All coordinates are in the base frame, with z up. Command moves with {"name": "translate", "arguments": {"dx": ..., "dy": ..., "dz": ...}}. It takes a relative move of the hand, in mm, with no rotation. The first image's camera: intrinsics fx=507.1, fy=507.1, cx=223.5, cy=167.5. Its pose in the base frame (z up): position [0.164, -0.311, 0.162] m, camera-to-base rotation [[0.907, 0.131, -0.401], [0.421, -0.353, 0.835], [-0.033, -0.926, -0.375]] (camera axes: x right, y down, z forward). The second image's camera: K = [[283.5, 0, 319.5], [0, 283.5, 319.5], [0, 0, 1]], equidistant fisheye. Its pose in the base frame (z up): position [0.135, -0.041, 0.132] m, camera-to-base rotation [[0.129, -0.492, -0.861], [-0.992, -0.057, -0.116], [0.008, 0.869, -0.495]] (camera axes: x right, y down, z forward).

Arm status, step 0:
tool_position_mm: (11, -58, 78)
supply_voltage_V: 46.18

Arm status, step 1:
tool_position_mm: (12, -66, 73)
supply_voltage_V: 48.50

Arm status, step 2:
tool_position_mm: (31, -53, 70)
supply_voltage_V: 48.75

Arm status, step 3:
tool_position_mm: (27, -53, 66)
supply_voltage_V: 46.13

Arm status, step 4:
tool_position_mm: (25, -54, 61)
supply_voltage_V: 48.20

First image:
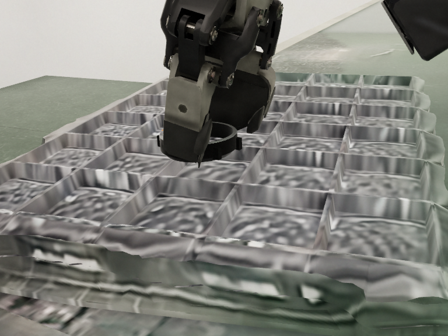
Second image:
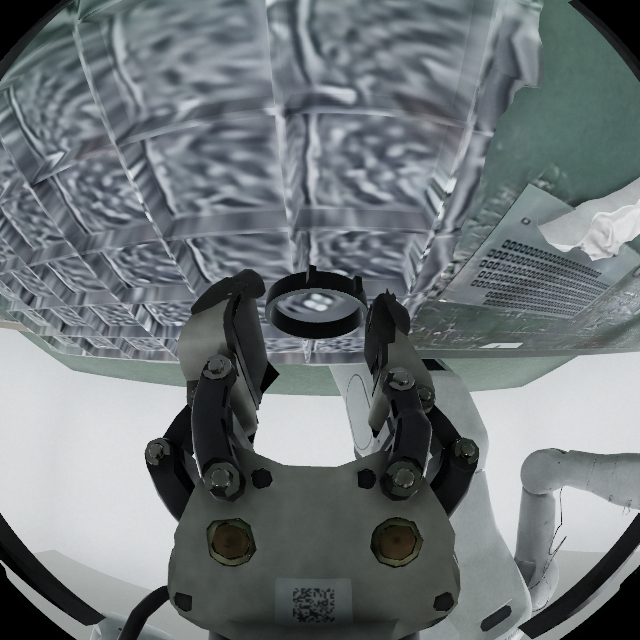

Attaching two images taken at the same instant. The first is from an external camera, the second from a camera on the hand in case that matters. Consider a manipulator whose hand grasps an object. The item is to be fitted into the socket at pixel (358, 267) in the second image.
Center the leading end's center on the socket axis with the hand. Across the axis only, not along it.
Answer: {"name": "translate", "arguments": {"dx": -5, "dy": -24, "dz": 0}}
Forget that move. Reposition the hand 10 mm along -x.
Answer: {"name": "translate", "arguments": {"dx": -10, "dy": 0, "dz": 0}}
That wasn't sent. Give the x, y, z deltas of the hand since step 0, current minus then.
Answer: (14, 4, -17)
